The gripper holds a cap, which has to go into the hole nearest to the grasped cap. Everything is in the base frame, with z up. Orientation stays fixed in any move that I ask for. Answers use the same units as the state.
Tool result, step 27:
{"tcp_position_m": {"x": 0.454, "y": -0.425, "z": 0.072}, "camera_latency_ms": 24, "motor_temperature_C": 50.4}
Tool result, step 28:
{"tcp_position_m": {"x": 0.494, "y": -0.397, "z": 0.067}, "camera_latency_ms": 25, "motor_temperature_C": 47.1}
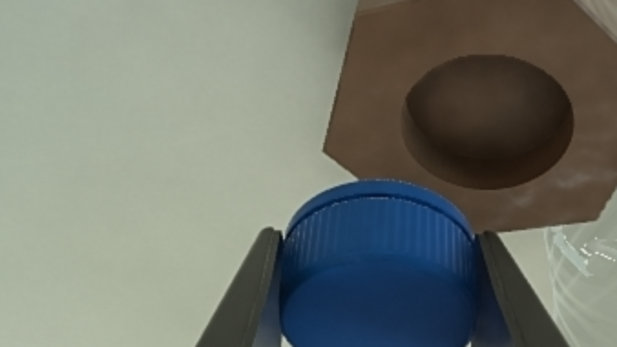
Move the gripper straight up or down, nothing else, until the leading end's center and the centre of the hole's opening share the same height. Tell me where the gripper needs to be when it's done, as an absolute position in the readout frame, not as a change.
{"x": 0.494, "y": -0.397, "z": 0.034}

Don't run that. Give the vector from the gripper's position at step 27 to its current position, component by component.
{"x": 0.040, "y": 0.028, "z": -0.005}

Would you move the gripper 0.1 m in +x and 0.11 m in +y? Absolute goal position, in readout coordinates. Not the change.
{"x": 0.594, "y": -0.287, "z": 0.067}
